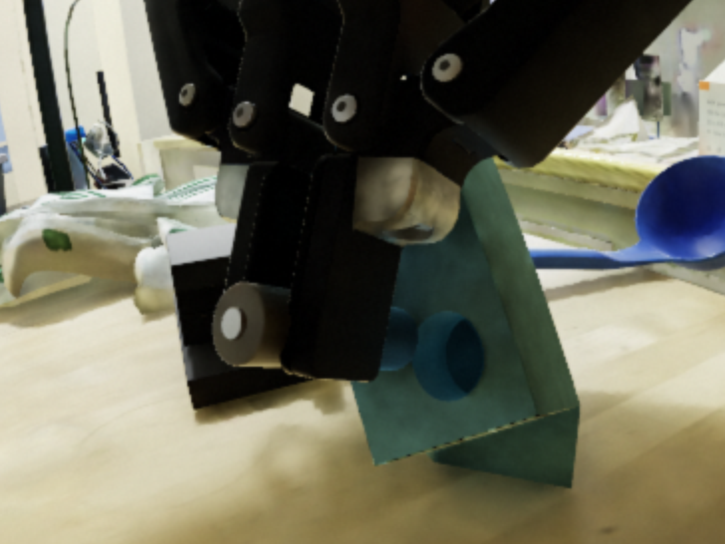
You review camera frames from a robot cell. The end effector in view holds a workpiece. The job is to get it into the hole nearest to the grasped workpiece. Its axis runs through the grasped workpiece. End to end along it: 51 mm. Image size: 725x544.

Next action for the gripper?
Tilt the workpiece's tail end 6° toward the bottom of the picture, pivoting on its leading end. Move the workpiece 3.9 mm toward the bottom of the picture and 12.8 mm nearer to the camera. Then slide it straight in.

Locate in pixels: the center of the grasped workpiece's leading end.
(395, 339)

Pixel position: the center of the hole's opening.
(446, 356)

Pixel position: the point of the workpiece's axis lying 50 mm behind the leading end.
(230, 312)

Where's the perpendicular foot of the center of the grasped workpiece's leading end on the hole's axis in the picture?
(445, 356)

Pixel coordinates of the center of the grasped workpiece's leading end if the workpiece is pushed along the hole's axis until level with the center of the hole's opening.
(397, 339)

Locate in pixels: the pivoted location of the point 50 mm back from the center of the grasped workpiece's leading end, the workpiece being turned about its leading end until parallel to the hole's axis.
(227, 341)
